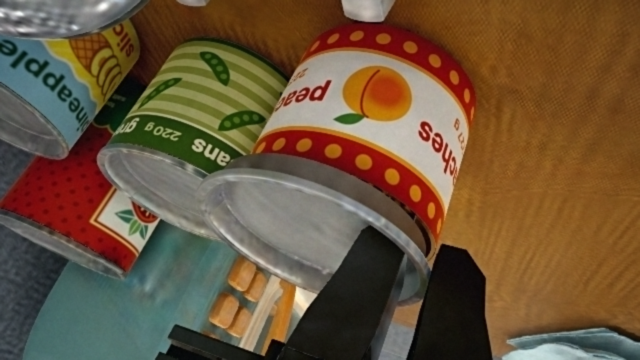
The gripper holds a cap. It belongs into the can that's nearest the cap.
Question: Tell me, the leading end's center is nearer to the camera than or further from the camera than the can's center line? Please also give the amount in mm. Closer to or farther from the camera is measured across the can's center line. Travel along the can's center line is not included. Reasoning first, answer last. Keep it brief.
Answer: Leading end at (319, 222), can at (333, 219)
Gap along the axis ≈ 9.2 mm
Pushed straight in, it lands at (331, 194)
Its miss has a component of 21.8 px nearer to the camera
Scale that way ≈ 1.33 px/mm
Offset = 21.8 / 1.33 = 16.4 mm
So: 16.4 mm nearer

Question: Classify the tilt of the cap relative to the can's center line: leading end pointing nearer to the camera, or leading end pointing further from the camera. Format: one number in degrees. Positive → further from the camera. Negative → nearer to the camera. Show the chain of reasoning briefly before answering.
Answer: Leading end at (319, 222)
10 mm back along its center line: (306, 253)
If it were straight, that would be at (306, 254)
The difference has a component of 0.7 px nearer to the camera
At about 1.12 px/mm, that's 0.7 / 1.12 = 0.6 mm
Its rear end leans asin(0.6 / 10) = 3° that way, so its leading end points further from the camera
So: 3

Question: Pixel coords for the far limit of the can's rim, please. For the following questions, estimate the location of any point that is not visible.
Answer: (320, 248)

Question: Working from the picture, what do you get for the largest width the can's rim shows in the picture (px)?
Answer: 200

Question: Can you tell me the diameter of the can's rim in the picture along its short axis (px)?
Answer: 78

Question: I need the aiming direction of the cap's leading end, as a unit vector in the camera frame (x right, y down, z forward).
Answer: [0.36, -0.79, 0.49]

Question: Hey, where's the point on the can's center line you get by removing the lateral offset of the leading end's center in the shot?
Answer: (322, 244)

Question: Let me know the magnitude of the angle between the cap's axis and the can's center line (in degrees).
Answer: 3
